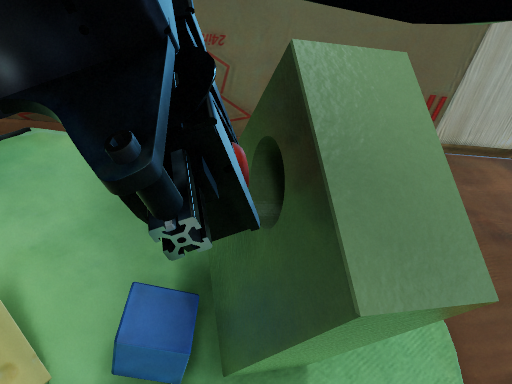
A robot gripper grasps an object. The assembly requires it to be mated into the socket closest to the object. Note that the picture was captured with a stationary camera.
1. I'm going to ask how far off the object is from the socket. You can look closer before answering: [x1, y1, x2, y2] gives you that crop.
[160, 40, 380, 260]
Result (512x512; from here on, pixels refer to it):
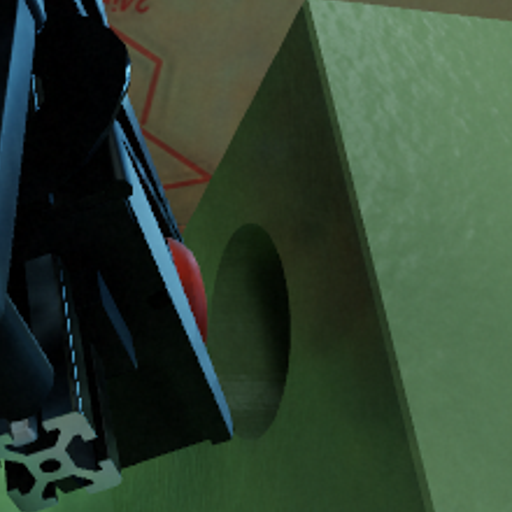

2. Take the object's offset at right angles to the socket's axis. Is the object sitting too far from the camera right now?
No

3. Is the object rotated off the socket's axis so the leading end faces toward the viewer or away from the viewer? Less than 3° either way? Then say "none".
toward

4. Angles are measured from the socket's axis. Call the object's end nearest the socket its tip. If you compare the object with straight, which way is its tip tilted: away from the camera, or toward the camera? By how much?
Toward the camera, 11 degrees

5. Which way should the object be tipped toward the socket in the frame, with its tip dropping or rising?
dropping

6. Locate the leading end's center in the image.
[203, 300]

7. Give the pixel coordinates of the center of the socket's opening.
[246, 332]

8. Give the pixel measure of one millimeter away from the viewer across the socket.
2.5

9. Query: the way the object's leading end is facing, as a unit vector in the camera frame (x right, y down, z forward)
[0.98, -0.14, 0.15]

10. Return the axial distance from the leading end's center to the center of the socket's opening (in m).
0.0097 m

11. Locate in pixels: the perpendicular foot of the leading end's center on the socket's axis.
[183, 332]

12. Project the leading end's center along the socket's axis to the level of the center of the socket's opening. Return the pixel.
[269, 301]
